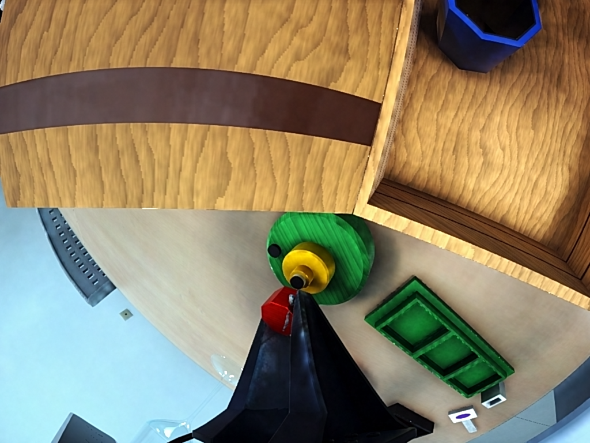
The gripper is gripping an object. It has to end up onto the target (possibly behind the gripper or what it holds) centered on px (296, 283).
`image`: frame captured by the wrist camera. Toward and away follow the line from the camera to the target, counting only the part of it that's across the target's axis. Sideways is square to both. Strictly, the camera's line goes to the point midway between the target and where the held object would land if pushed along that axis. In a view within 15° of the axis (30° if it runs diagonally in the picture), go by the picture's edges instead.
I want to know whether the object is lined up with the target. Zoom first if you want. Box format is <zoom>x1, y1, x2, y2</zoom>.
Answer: <zoom>250, 270, 350, 370</zoom>
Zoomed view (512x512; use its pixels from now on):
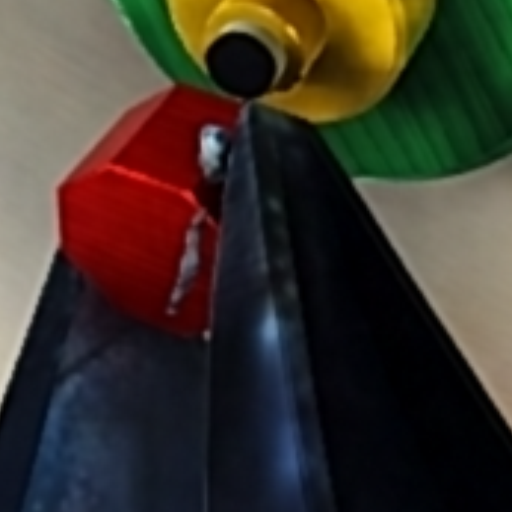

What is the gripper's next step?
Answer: Move the object 4.6 mm left and 3.1 mm toward the camera. Then guide it straight on.
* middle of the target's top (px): (237, 70)
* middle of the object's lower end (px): (216, 167)
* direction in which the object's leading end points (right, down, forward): [0.43, -0.35, 0.83]
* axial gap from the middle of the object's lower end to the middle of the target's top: 10.3 mm
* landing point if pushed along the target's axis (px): (257, 112)
